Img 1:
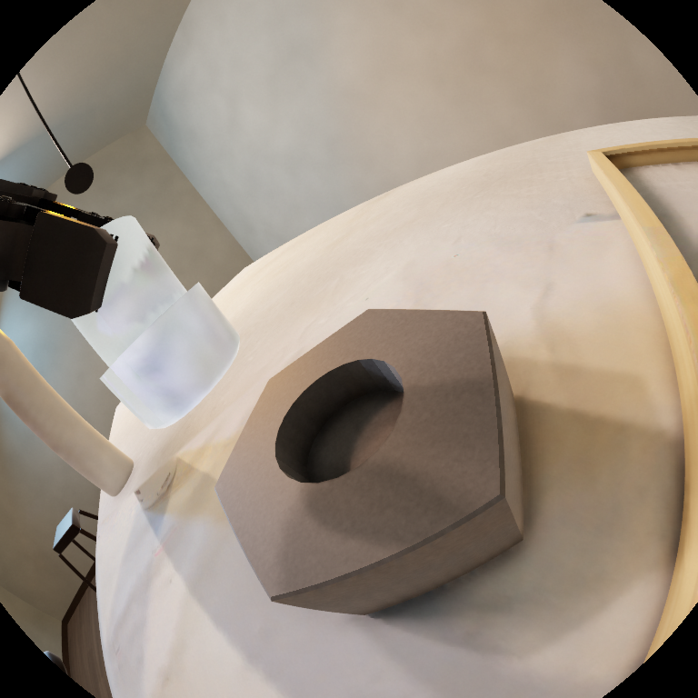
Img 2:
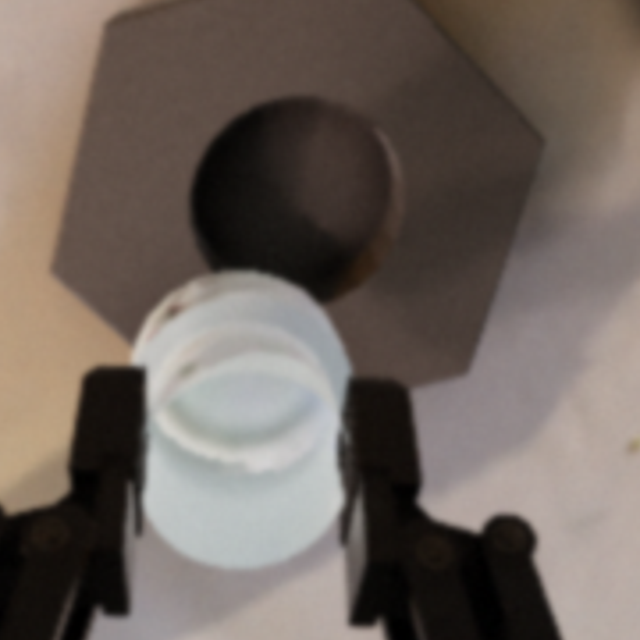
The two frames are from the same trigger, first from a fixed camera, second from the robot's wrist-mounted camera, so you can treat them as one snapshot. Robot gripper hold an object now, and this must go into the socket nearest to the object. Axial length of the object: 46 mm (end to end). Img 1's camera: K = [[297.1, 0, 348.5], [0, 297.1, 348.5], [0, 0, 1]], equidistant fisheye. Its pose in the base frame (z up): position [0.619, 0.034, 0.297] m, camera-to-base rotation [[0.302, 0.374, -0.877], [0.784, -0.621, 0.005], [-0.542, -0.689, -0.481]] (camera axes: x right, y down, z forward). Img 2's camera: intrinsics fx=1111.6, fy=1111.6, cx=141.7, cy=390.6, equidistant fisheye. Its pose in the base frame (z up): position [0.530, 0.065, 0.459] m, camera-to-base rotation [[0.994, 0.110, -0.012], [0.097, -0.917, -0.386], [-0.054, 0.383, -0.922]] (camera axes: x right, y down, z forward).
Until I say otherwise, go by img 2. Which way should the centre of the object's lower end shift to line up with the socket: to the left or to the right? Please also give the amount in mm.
16.8 mm right

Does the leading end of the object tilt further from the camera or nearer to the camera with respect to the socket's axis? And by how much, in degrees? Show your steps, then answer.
Leading end at x=236, y=372
30 mm back along its center line: x=239, y=436
If it were straight, that would be at x=241, y=445
The difference has a component of 9.8 px nearer to the camera
At about 6.02 px/mm, that's 9.8 / 6.02 = 1.6 mm
Its back end leans asin(1.6 / 30) = 3° that way, so its leading end points further from the camera
Answer: 3 deg further

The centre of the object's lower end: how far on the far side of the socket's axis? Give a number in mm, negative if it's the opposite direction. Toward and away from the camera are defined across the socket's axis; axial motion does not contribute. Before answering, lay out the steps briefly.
Img 2: leading end at x=236, y=372, socket at x=297, y=204
Img 1: leading end at x=194, y=383, socket at x=332, y=414
Let g be the gap along the axis, d the offset away from img 2's camera, and s the offset to the right in img 2
s ≈ -16.8 mm
In img 2 it looks 24.1 mm out along the axis: 0.24 g + 0.96 d + 0.16 s = 24.1
In img 1 it looks 32.7 mm out along the axis: 0.81 g - 0.05 d - 0.59 s = 32.7
Solving: g = 29.4 mm, d = 20.6 mm
Answer: 20.6
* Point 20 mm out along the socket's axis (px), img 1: x=285, y=367
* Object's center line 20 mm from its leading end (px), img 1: x=147, y=329
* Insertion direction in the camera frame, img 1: [0.54, 0.69, 0.48]
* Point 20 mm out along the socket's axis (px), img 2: x=306, y=230
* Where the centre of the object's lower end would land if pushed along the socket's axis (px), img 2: x=232, y=318
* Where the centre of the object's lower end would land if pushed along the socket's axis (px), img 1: x=264, y=442

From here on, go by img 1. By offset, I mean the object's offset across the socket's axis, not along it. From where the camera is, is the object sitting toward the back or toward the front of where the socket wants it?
back

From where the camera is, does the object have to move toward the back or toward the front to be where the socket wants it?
front

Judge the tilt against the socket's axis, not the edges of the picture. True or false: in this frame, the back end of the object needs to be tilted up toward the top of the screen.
False

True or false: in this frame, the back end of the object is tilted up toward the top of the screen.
True
